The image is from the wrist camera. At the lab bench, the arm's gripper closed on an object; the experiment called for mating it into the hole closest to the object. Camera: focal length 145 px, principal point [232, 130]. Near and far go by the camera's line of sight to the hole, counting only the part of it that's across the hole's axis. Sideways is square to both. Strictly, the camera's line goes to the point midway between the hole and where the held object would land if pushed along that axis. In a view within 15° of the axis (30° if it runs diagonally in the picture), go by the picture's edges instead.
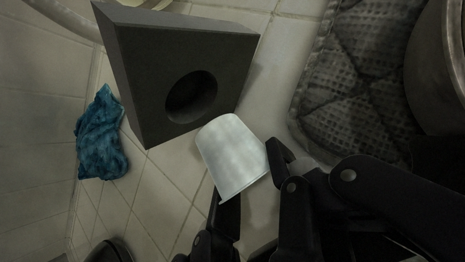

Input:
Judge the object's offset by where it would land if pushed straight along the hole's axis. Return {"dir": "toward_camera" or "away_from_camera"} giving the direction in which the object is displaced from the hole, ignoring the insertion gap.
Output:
{"dir": "away_from_camera"}
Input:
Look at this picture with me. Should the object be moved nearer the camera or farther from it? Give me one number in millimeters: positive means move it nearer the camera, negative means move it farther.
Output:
+18.9 mm
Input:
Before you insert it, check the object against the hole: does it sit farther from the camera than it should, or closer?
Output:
Farther
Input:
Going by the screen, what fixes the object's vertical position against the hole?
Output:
Bring it higher
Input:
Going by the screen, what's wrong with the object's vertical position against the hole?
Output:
It's low
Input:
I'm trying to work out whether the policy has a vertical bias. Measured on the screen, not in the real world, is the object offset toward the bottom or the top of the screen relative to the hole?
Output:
Bottom
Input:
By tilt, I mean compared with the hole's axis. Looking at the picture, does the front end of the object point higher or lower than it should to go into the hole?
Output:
higher
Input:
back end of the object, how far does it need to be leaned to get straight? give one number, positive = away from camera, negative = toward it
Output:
-5°
